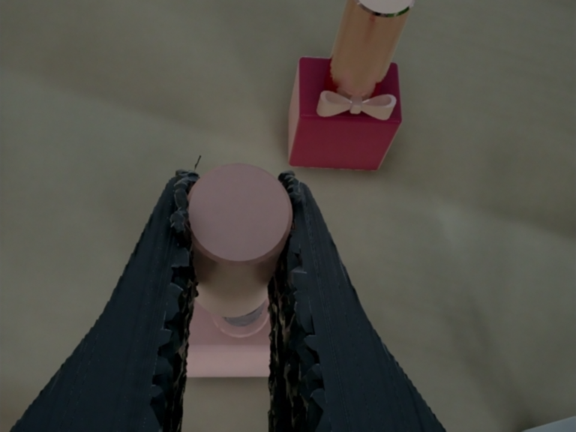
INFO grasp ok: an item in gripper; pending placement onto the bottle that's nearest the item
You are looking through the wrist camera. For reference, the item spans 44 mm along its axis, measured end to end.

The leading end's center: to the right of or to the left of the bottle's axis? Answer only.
Left

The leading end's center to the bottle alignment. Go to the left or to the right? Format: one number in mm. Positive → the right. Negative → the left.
+3

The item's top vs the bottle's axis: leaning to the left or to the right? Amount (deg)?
Right, 0.8°

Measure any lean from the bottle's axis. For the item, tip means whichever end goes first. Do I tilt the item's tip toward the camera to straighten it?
Yes.

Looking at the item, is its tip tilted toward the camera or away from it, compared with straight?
away

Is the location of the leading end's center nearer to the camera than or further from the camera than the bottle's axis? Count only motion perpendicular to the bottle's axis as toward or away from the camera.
Nearer

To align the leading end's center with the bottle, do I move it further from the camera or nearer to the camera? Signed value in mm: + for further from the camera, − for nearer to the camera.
+2
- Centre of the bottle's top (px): [241, 295]
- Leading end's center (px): [230, 274]
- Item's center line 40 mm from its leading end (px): [238, 220]
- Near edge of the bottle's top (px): [239, 317]
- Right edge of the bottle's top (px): [263, 297]
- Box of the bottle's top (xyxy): [219, 274, 263, 316]
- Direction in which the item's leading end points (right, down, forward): [-0.11, 0.28, 0.95]
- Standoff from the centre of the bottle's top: 20 mm
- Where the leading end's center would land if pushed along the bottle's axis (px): [228, 302]
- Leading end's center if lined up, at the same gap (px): [245, 267]
